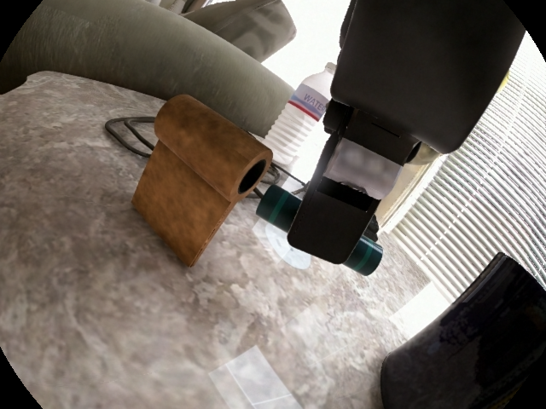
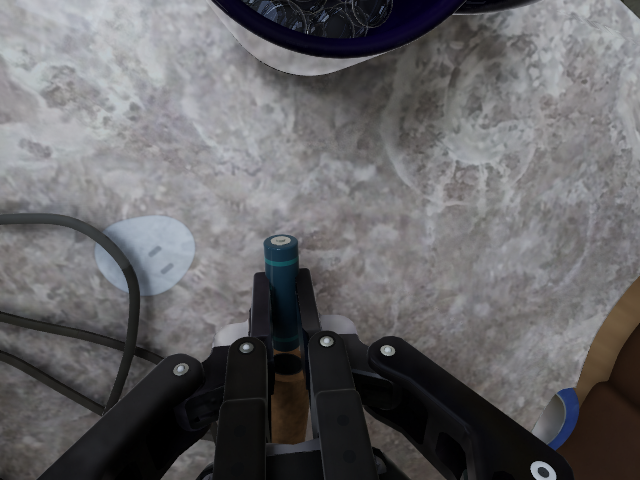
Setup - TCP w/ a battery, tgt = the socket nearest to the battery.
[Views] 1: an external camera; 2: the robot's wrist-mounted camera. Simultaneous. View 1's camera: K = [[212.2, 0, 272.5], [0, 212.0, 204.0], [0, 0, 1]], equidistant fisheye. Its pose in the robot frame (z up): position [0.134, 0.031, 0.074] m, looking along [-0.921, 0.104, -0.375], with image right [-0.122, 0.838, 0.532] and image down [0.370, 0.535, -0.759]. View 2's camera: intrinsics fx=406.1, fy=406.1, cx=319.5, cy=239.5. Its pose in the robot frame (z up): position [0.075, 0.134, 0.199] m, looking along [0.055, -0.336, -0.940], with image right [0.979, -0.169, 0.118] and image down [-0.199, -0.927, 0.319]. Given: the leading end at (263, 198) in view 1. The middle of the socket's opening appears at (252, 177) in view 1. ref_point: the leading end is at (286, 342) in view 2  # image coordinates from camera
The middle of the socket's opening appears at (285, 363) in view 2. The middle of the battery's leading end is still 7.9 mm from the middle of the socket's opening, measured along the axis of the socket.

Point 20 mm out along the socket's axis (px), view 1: (295, 210)
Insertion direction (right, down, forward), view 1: [-0.77, -0.62, 0.15]
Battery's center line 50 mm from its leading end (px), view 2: (280, 239)
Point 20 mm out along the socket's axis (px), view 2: (289, 323)
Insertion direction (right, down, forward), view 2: [-0.11, 0.95, 0.31]
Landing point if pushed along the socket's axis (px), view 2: (284, 358)
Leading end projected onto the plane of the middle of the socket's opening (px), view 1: (247, 185)
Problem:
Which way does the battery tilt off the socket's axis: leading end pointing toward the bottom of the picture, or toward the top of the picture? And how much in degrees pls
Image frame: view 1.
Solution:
Down, 9 degrees
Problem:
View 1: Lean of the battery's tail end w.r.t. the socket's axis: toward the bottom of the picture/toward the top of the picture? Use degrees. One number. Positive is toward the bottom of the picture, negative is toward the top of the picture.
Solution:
-9
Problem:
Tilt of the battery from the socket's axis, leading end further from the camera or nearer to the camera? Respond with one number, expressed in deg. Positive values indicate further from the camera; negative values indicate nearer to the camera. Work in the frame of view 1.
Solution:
-4
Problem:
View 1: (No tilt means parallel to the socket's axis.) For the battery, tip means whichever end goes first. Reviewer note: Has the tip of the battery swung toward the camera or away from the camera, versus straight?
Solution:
The tip has swung 4° toward the camera.
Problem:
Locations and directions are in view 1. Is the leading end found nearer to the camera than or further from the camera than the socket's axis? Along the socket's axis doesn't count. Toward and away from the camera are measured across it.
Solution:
Further
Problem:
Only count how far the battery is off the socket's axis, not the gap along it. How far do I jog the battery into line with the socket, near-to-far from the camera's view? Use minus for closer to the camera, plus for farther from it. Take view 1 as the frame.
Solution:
-1.8 mm
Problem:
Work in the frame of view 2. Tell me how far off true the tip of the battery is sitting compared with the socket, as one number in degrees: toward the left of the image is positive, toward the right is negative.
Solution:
-7°
